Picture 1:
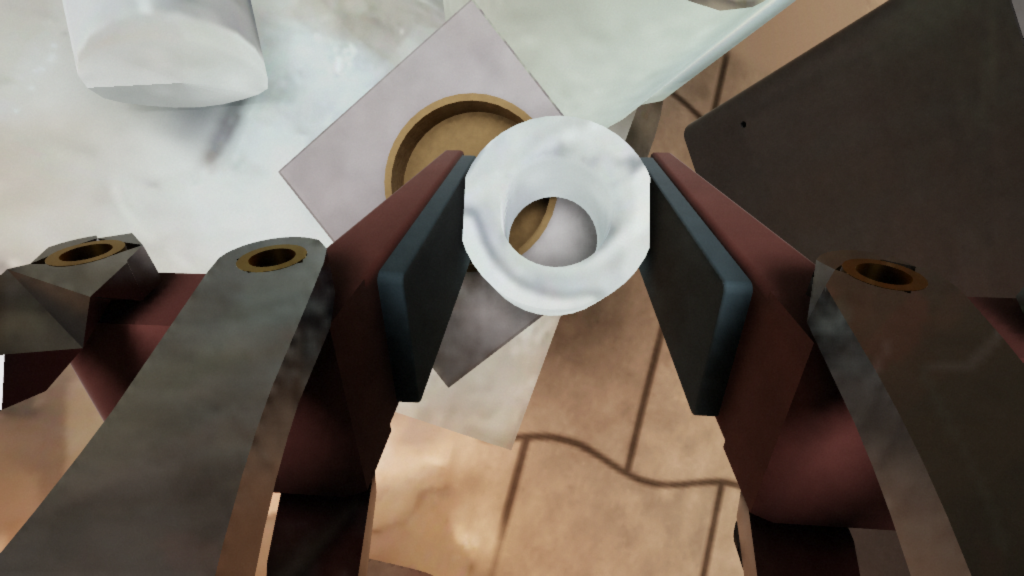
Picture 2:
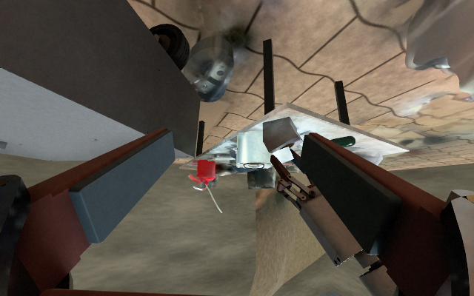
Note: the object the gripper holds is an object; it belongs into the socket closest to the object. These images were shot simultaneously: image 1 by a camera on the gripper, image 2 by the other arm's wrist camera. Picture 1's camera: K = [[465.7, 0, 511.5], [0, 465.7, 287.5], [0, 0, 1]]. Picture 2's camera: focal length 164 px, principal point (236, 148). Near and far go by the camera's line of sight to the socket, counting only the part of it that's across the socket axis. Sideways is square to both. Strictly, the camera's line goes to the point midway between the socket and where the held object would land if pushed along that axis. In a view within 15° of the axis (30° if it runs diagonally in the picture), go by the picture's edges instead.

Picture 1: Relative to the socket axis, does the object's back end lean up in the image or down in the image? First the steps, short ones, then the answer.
Leading end at (552, 239)
20 mm back along its center line: (555, 219)
If it were straight, that would be at (552, 238)
The difference has a component of 18.4 px up in the image
At about 4.86 px/mm, that's 18.4 / 4.86 = 3.8 mm
Its back end leans asin(3.8 / 20) = 11° that way, so its leading end points down in the image
=> up

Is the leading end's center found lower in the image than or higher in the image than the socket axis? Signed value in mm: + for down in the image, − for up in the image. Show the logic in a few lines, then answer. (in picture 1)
Leading end at (552, 239), socket at (469, 184)
Gap along the axis ≈ 4.2 mm
Pushed straight in, it lands at (552, 240)
Its miss has a component of 56.6 px down in the image
Scale that way ≈ 3.89 px/mm
Offset = 56.6 / 3.89 = 14.6 mm
=> 14.6

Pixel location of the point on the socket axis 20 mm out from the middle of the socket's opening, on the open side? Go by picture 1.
(453, 171)

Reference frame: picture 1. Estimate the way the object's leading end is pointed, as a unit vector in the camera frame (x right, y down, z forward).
[0.06, 0.10, 0.99]

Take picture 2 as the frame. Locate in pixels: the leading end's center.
(280, 150)

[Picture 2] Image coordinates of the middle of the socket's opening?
(285, 148)

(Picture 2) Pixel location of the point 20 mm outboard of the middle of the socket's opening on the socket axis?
(289, 155)

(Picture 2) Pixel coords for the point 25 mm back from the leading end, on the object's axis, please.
(284, 160)

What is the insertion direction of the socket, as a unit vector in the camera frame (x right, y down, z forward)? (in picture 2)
[-0.39, -0.85, 0.36]

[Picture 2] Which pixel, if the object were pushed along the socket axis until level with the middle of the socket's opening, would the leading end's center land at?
(279, 148)

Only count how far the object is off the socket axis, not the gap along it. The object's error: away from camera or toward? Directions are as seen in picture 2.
Toward the camera.
